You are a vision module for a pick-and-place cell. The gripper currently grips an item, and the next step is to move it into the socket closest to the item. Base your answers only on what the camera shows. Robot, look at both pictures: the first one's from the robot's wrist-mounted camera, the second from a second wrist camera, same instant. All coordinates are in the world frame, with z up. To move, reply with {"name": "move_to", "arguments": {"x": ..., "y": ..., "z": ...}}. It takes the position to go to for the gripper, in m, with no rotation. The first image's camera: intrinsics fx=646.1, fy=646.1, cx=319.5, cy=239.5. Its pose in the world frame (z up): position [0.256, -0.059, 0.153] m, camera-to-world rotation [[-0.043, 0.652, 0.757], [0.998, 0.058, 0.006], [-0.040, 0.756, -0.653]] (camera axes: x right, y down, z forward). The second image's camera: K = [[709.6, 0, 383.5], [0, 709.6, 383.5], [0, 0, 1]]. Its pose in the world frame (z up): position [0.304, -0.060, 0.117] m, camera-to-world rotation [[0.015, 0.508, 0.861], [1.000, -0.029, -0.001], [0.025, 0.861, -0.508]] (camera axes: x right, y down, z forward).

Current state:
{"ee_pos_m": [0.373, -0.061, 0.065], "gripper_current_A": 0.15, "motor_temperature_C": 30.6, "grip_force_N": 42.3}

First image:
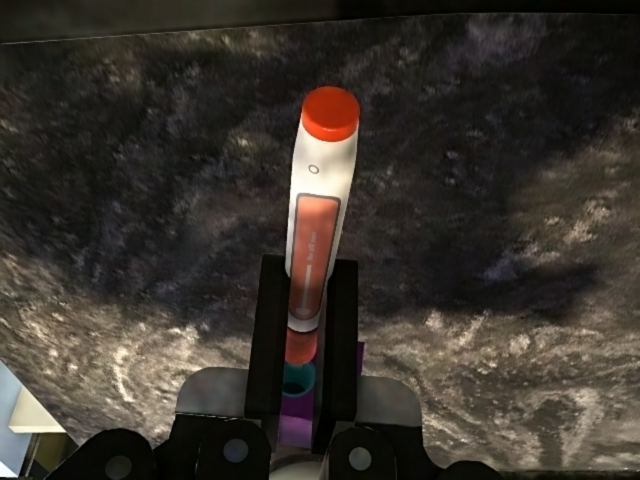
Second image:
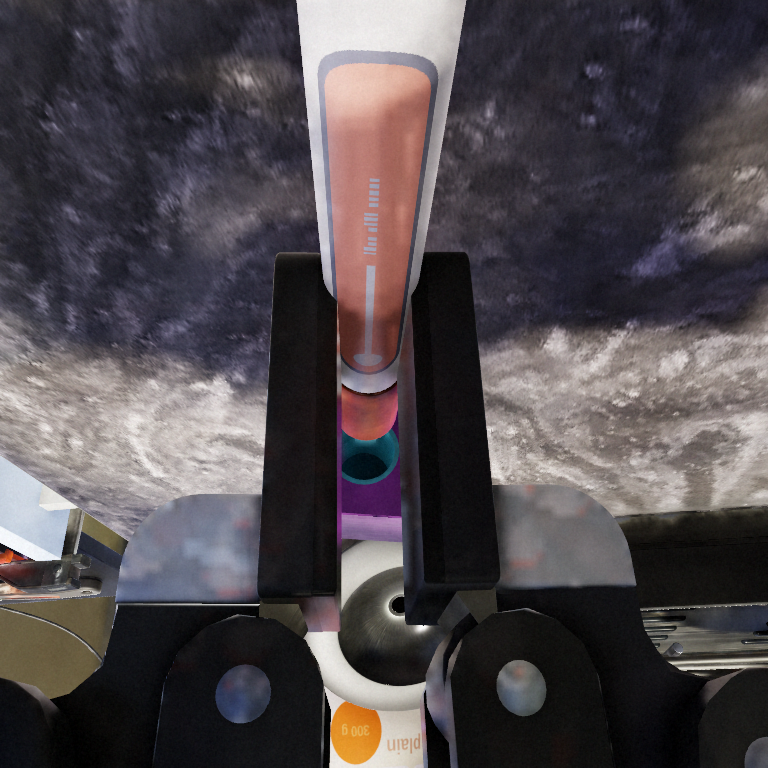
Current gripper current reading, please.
0.15 A

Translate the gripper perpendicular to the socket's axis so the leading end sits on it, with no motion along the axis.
{"name": "move_to", "arguments": {"x": 0.373, "y": -0.061, "z": 0.067}}
